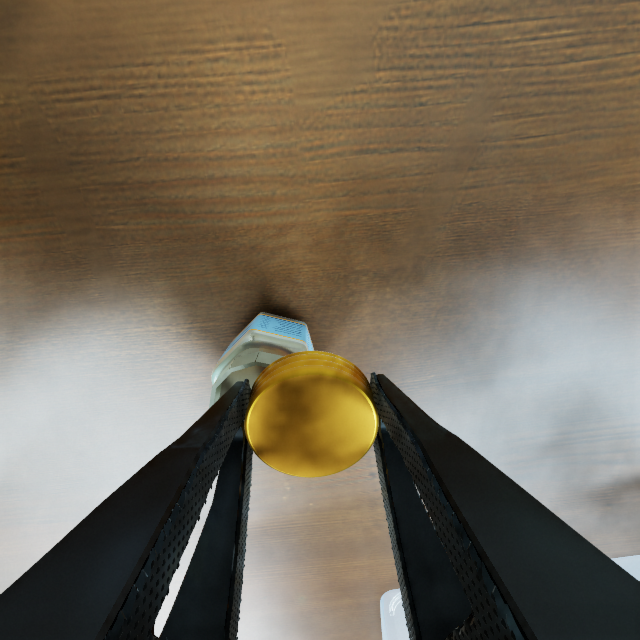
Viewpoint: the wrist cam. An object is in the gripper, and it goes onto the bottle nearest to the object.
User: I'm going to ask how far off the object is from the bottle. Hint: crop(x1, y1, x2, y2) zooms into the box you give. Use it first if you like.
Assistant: crop(40, 180, 430, 570)
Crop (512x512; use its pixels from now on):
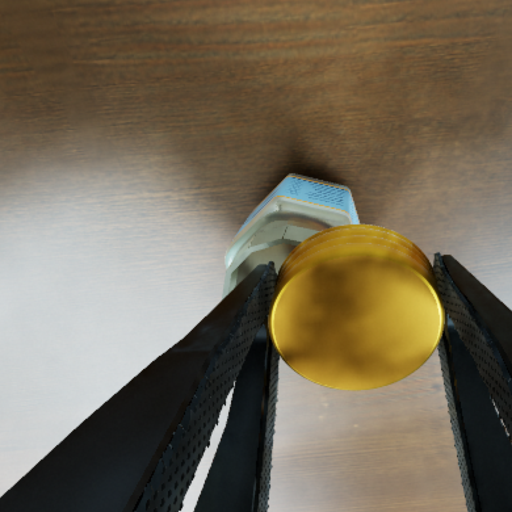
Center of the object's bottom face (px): (356, 295)
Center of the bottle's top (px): (288, 298)
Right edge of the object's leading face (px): (435, 303)
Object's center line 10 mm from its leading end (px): (357, 323)
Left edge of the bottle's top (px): (221, 291)
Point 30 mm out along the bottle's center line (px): (262, 393)
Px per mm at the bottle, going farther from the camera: 3.2
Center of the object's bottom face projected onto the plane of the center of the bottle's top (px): (356, 285)
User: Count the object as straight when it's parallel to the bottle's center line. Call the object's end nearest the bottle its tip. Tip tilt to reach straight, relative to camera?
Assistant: 3° away from the camera.
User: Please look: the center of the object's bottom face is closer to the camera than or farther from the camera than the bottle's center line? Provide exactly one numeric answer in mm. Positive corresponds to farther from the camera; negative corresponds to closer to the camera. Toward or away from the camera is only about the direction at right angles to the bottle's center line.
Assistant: -6
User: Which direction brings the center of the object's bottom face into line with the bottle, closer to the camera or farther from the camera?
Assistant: Farther
